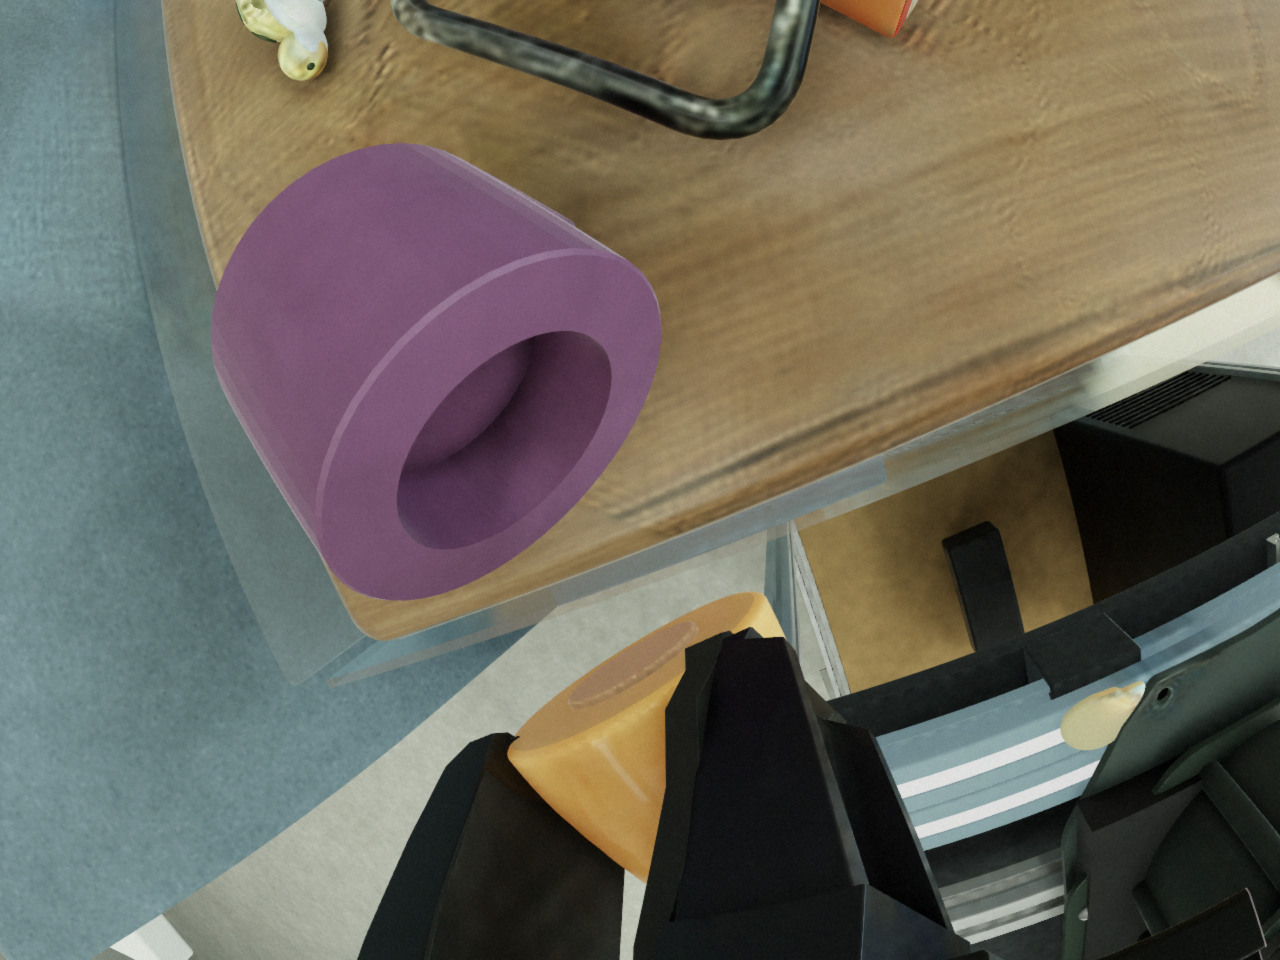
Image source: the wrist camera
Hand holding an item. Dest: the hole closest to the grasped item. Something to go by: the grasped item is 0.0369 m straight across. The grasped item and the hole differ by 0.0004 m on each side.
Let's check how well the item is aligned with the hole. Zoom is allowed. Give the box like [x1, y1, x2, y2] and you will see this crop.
[240, 280, 920, 960]
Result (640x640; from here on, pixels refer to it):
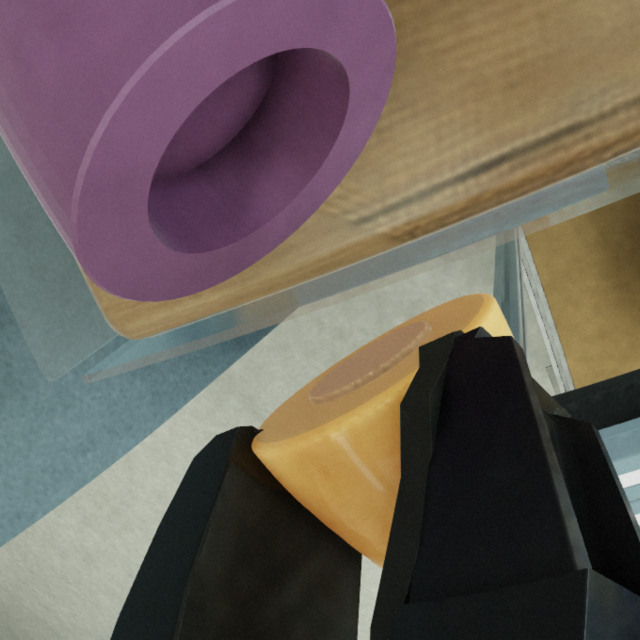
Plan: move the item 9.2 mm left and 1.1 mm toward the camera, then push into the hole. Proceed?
Not yet. That move goes the wrong way. Swing the item's tail end 13° right and 19° toward the camera, pivoting on its leading end. Shift the item 9.2 mm right and 1.1 mm toward the camera. Then guide it straight in.
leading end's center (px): [363, 358]
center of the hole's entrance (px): [256, 158]
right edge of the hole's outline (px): [346, 73]
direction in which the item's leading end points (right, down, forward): [-0.53, -0.85, 0.06]
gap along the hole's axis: 31.8 mm
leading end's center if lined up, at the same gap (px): [412, 307]
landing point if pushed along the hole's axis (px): [215, 204]
